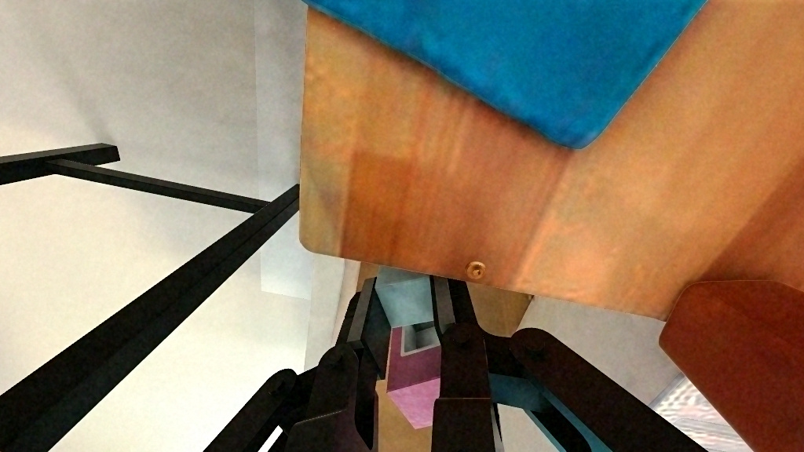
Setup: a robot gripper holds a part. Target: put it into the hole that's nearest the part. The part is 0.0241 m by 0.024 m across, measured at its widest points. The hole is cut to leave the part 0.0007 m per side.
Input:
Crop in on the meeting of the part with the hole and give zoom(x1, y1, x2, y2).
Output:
zoom(340, 260, 500, 420)
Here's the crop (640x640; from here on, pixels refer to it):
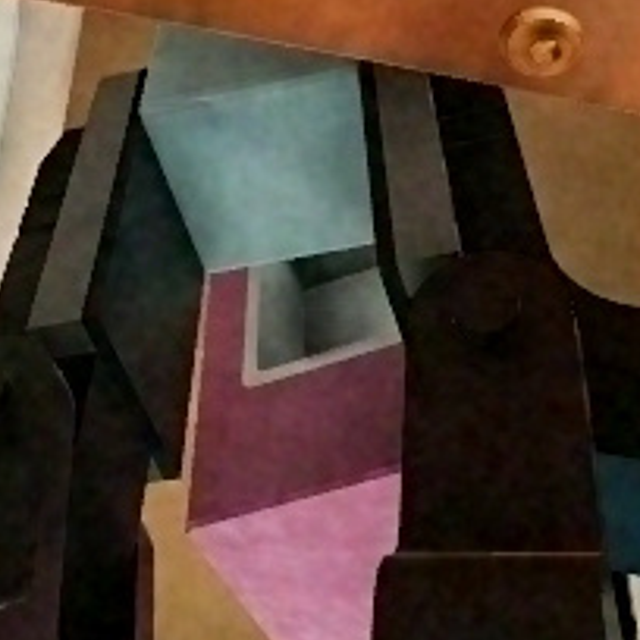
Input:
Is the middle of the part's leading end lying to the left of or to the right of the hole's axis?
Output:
right
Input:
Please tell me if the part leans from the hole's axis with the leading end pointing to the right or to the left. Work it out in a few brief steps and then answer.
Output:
Leading end at [307, 185]
20 mm back along its center line: [260, 52]
If it were straight, that would be at [233, 61]
The difference has a component of 27.7 px to the right
At about 8.79 px/mm, that's 27.7 / 8.79 = 3.2 mm
Its rear end leans asin(3.2 / 20) = 9° that way, so its leading end points to the left
Answer: left
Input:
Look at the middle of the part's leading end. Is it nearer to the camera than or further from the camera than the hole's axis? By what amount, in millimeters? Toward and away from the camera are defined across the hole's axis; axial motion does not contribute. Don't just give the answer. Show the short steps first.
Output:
Leading end at [307, 185], hole at [344, 265]
Gap along the axis ≈ 19.8 mm
Pushed straight in, it lands at [372, 294]
Its miss has a component of 39.7 px nearer to the camera
Scale that way ≈ 5.56 px/mm
Offset = 39.7 / 5.56 = 7.1 mm
Answer: nearer, 7.1 mm
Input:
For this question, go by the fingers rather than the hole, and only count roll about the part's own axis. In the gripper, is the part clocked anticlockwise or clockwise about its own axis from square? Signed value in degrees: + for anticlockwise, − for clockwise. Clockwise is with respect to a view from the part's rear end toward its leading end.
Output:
0
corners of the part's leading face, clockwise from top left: [220, 140], [396, 103], [413, 241], [204, 279]
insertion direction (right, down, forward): [0.44, 0.82, 0.37]
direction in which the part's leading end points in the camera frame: [0.29, 0.88, 0.39]
